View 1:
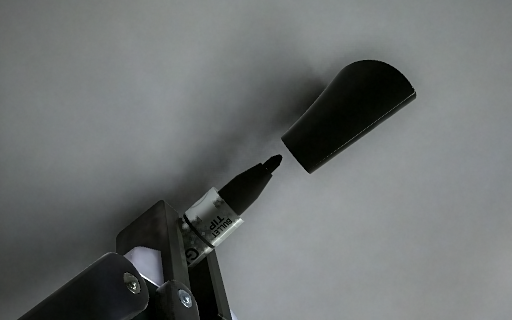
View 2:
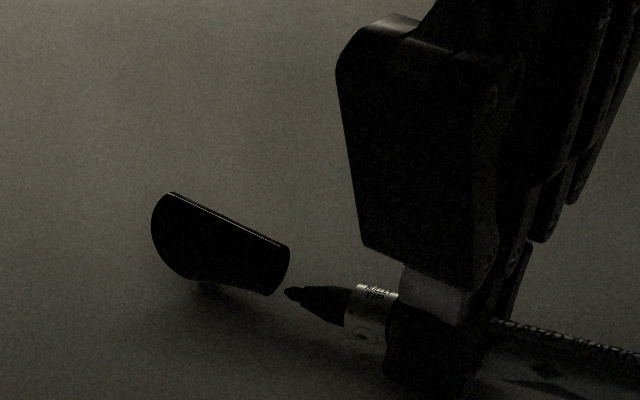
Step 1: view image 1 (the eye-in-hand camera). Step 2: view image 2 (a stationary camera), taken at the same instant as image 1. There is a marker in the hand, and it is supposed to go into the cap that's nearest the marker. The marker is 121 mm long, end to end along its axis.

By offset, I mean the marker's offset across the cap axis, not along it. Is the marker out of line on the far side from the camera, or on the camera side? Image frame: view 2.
On the far side from the camera, 2.5 mm.
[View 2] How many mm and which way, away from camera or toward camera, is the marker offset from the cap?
2.5 mm away from the camera.
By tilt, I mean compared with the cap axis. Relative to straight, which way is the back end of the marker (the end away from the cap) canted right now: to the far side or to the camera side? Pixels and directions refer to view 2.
Camera side
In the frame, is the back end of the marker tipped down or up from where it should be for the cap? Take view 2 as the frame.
up
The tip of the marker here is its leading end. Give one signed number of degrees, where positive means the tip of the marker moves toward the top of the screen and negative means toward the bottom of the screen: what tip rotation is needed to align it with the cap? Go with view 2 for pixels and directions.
8
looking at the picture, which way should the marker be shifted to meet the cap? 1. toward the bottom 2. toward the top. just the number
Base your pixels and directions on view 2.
2
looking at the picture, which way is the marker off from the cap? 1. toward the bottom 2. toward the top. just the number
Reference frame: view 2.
1
